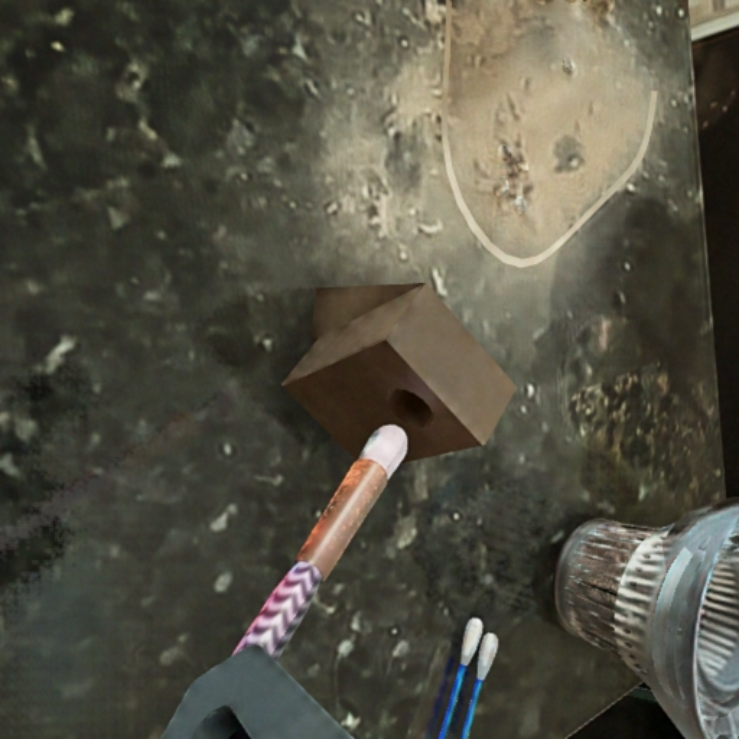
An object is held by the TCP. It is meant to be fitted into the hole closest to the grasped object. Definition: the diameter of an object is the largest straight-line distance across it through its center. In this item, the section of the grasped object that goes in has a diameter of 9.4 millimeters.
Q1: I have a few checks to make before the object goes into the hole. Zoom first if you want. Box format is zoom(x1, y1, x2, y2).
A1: zoom(280, 330, 500, 550)
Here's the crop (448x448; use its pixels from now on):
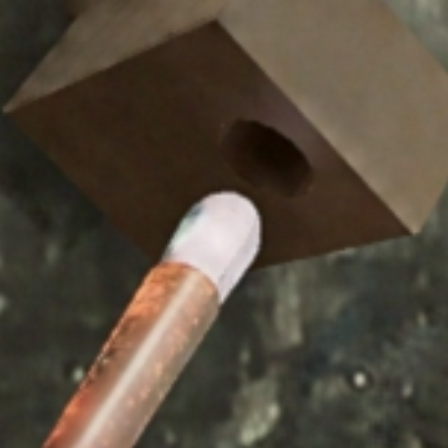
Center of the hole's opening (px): x=264, y=159
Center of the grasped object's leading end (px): x=239, y=204
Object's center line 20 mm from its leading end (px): x=170, y=315
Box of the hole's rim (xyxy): [217, 119, 313, 197]
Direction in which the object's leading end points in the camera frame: [0.42, -0.58, 0.70]
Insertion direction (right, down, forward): [0.49, -0.67, 0.55]
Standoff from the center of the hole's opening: 4.8 mm
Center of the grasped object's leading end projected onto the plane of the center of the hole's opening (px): x=258, y=176

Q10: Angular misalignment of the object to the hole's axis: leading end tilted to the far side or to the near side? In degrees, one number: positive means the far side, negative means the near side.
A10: 11

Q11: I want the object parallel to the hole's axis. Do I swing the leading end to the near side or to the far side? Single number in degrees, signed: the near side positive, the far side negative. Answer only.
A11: 11

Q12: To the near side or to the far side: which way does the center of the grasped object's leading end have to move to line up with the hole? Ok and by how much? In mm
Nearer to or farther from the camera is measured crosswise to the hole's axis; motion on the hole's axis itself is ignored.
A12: 4.2 mm to the near side

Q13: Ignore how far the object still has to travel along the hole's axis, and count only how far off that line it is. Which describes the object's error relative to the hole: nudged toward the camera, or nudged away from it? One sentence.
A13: It's nudged away from the camera.
